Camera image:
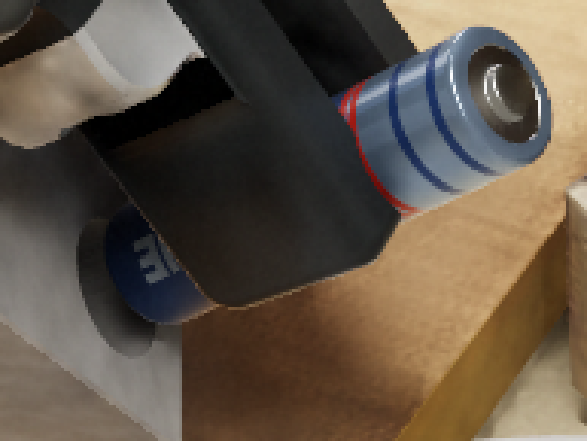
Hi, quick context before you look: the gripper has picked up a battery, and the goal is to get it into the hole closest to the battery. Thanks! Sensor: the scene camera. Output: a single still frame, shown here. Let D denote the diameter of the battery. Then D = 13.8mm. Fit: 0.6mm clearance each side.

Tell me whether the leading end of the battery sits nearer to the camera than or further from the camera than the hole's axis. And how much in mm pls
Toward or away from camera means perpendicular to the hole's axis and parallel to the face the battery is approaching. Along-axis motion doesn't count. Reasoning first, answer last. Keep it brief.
Leading end at (151, 264), hole at (117, 288)
Gap along the axis ≈ 2.4 mm
Pushed straight in, it lands at (132, 270)
Its miss has a component of 19.9 px further from the camera
Scale that way ≈ 4.56 px/mm
Offset = 19.9 / 4.56 = 4.4 mm
Final answer: further, 4.4 mm
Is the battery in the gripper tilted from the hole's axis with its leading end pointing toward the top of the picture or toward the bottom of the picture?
down
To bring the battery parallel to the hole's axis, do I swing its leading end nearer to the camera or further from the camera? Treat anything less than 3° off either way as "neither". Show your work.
If it were straight, the battery would be seen about 62° from end-on
It's seen about 47° from end-on
Its back end leans 62 - 47 = 15° nearer to the camera, so its leading end points further from the camera
Final answer: nearer
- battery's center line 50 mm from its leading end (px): (511, 90)
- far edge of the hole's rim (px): (149, 277)
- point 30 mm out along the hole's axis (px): (374, 205)
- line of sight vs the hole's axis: 62°
